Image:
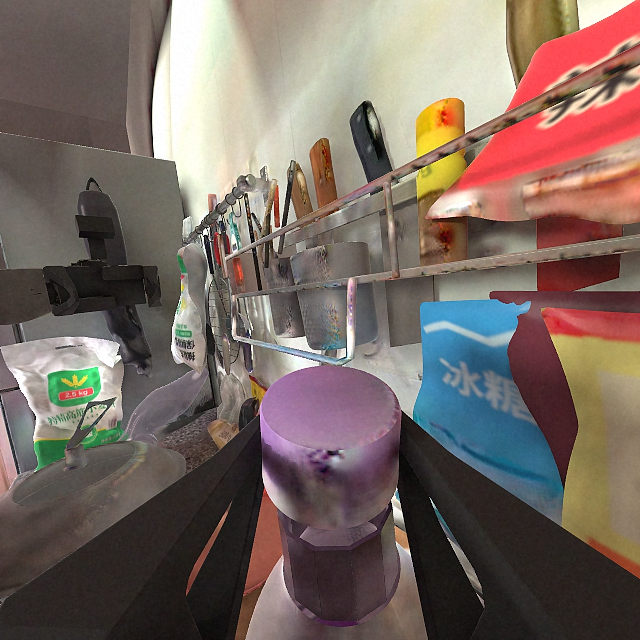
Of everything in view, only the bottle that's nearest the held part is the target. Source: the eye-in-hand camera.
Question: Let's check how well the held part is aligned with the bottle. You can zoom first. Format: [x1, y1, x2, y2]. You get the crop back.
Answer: [210, 310, 480, 580]
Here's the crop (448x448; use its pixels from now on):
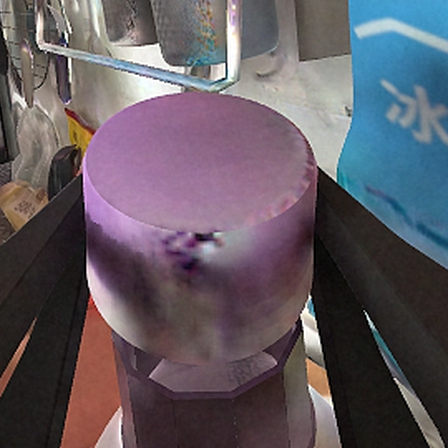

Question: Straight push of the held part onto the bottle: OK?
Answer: Not yet. Swing the held part's top 5 deg left and 13 deg away from the camera, pivoting on its bottom. Then push it straight on.
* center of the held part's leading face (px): (198, 250)
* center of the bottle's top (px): (205, 311)
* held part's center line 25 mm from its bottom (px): (198, 156)
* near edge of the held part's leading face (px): (209, 366)
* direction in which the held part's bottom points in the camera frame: [0.01, 0.94, 0.33]
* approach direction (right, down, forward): [0.11, 0.99, 0.12]

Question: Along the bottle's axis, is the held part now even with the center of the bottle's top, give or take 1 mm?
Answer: no
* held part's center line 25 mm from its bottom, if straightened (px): (186, 143)
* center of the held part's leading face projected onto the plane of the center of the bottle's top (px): (205, 311)
